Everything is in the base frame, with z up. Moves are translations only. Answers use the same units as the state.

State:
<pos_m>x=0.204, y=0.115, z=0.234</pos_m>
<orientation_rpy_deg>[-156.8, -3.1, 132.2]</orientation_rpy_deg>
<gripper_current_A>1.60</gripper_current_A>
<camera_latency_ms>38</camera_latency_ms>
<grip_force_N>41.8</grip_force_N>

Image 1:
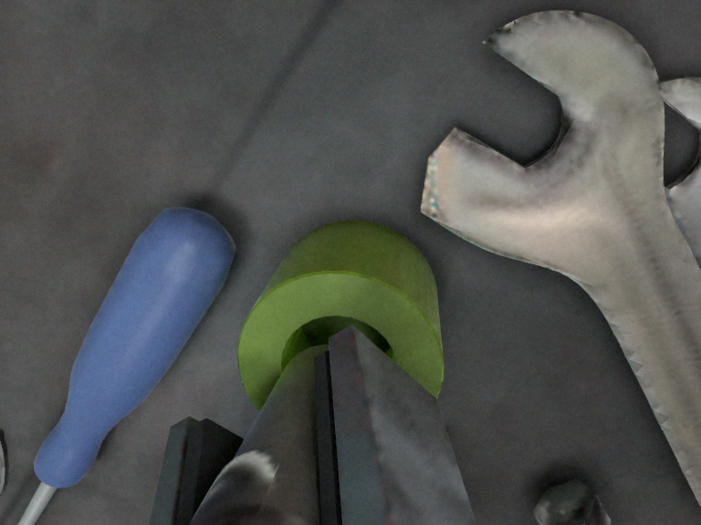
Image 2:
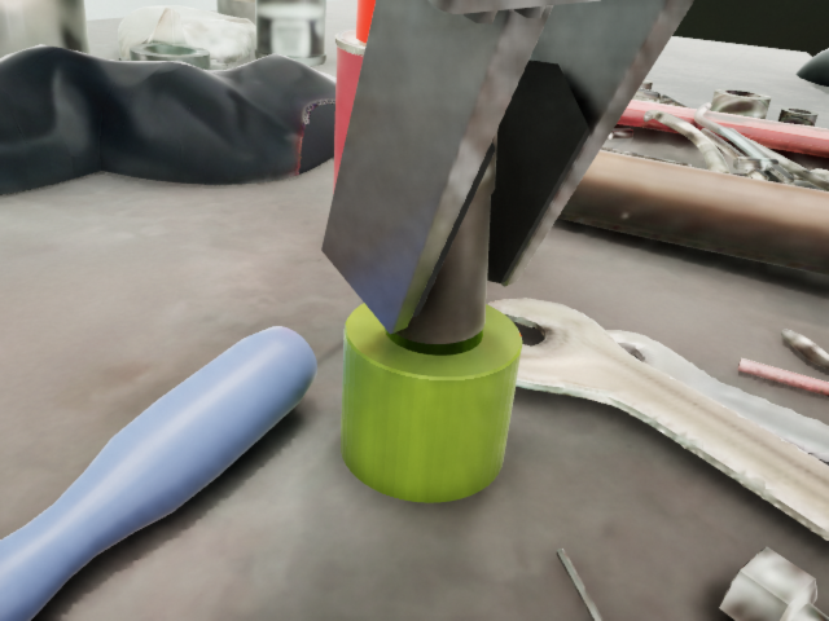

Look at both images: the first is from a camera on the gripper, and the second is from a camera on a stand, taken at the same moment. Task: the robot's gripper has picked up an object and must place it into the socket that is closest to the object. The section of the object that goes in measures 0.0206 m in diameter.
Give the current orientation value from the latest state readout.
[-156.8, -3.1, 132.2]
